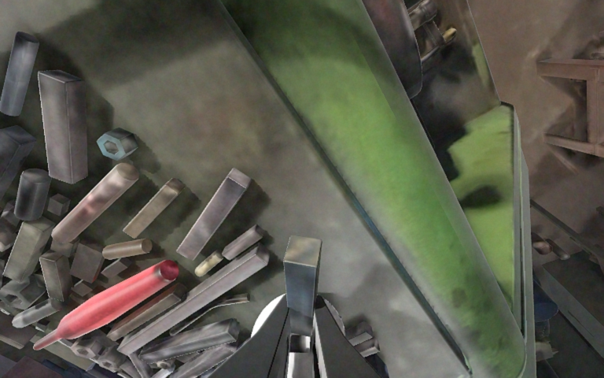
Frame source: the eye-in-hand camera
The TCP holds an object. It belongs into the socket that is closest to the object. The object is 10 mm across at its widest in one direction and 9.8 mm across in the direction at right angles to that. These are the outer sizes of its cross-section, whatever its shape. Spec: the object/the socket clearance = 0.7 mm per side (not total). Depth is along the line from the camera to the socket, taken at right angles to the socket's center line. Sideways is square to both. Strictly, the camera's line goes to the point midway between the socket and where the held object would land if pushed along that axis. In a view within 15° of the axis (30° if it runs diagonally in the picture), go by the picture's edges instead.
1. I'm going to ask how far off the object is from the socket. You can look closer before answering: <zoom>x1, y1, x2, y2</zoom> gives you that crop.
<zoom>270, 268, 380, 378</zoom>
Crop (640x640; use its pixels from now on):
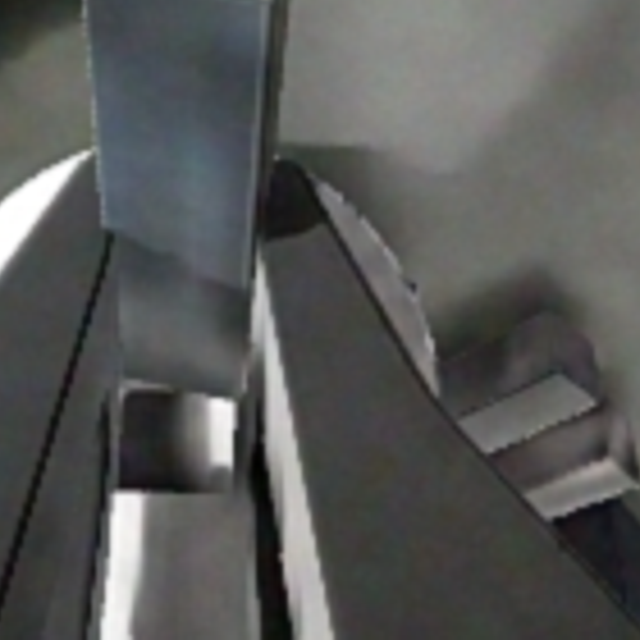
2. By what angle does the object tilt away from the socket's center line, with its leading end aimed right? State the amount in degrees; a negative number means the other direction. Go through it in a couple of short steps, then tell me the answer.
Leading end at (190,323)
30 mm back along its center line: (192,153)
If it were straight, that would be at (141,158)
The difference has a component of 50.1 px right
At about 16.01 px/mm, that's 50.1 / 16.01 = 3.1 mm
Its tail end leans asin(3.1 / 30) = 6° that way, so its leading end points left
=> -6
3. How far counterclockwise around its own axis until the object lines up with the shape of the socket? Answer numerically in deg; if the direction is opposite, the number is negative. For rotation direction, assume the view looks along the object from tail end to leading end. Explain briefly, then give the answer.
Across its leading end, its midline runs from (128,309) to (253,336)
Matched to the socket, that would run from (126,320) to (254,325)
So it's rolled about 9° clockwise
=> 9
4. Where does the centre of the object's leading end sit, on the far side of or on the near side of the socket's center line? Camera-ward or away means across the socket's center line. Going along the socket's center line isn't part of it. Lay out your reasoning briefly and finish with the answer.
Leading end at (190,323), socket at (161,407)
Gap along the axis ≈ 4.4 mm
Pushed straight in, it lands at (196,342)
Its miss has a component of 46.1 px to the far side
Scale that way ≈ 13.73 px/mm
Offset = 46.1 / 13.73 = 3.4 mm
=> far side
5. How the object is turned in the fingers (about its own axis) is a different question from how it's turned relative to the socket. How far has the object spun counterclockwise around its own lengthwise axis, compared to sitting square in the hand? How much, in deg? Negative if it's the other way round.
-9
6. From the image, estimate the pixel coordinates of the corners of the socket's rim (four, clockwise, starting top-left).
(95,328), (234,328), (233,493), (84,492)
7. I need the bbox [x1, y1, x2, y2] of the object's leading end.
[113, 244, 263, 407]
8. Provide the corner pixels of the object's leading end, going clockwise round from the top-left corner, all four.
(142,244), (263,269), (242,407), (113,379)
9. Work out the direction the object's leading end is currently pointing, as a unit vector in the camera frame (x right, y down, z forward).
[0.00, 0.72, 0.69]
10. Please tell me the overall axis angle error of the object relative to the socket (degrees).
6 degrees
